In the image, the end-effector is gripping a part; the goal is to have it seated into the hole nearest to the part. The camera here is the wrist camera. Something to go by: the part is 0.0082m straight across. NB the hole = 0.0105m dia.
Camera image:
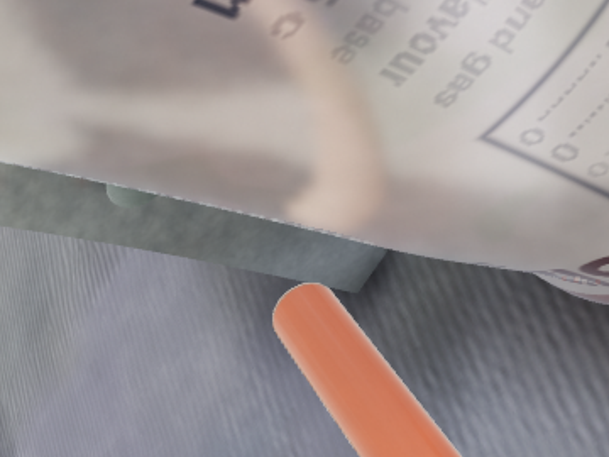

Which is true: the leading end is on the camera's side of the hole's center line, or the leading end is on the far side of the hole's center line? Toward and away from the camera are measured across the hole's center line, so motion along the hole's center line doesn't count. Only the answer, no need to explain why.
Camera's side
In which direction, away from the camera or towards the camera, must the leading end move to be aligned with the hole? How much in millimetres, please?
Away, 5.1 mm
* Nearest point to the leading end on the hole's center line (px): [257, 376]
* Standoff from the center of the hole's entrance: 47.8 mm
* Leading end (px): [303, 311]
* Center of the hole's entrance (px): [137, 178]
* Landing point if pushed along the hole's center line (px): [173, 123]
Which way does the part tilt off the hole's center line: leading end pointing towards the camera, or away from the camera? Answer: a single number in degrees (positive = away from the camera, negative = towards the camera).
9.5
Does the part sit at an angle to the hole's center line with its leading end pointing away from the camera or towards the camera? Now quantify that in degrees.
Away, 9.5°
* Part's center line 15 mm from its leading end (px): [354, 382]
